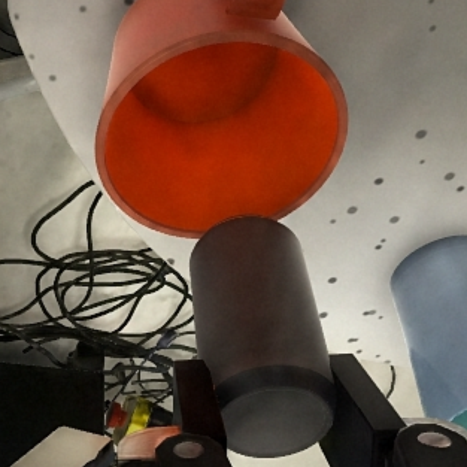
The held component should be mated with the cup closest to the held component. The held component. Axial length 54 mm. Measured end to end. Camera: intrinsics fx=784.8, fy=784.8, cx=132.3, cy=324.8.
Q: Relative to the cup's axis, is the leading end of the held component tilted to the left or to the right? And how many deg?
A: right, 2 degrees

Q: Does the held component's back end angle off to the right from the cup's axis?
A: no

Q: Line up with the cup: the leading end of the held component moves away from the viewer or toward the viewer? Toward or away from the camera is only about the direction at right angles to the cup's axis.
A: toward

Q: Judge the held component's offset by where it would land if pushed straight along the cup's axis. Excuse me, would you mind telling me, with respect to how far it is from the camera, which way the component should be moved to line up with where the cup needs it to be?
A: Nearer the camera

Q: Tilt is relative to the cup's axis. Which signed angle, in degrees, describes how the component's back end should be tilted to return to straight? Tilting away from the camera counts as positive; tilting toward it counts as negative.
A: +7°

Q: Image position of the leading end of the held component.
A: [244, 252]

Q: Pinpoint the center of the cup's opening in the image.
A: [221, 149]

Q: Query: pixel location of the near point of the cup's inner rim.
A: [198, 48]

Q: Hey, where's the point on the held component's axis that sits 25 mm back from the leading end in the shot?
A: [256, 323]

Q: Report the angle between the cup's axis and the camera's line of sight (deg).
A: 40 degrees

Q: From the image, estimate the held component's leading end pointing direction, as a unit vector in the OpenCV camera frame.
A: [-0.01, -0.71, 0.71]

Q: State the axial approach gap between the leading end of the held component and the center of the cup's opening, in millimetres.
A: 7.9 mm

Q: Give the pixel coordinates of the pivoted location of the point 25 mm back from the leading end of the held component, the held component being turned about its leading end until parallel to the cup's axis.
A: [262, 330]

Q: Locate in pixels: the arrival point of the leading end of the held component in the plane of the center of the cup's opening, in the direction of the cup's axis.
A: [238, 230]
